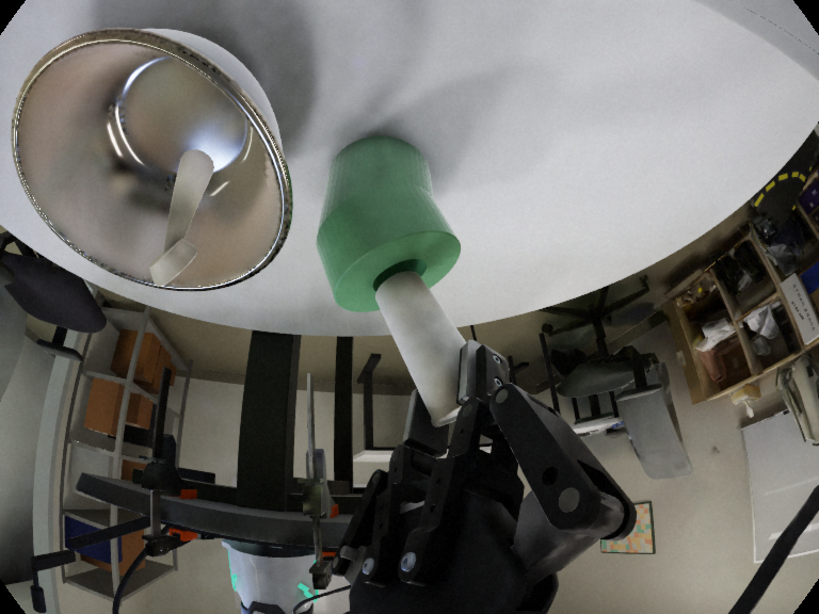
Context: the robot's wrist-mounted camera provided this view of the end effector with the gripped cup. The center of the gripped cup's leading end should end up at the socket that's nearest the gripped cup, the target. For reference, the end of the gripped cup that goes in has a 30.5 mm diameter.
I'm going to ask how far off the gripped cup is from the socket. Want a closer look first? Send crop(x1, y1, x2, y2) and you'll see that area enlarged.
crop(300, 220, 490, 410)
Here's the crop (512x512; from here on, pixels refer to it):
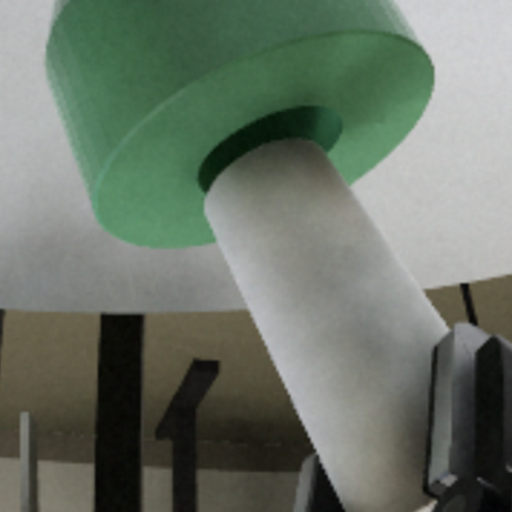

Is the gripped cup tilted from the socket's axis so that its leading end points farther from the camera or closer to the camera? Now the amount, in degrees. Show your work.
If it were straight, the gripped cup would be seen about 66° from end-on
It's seen about 58° from end-on
Its rear end leans 66 - 58 = 8° closer to the camera, so its leading end points farther from the camera
Answer: 8 degrees farther

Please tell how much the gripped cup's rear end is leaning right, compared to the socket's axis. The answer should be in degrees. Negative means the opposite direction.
4
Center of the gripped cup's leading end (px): [265, 184]
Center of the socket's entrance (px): [270, 153]
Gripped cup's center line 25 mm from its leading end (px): [318, 276]
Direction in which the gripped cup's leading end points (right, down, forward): [-0.44, -0.77, 0.47]
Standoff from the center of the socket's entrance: 6.2 mm
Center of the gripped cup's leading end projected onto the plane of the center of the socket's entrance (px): [254, 160]
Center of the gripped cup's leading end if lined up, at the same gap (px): [282, 177]
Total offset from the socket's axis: 3.9 mm
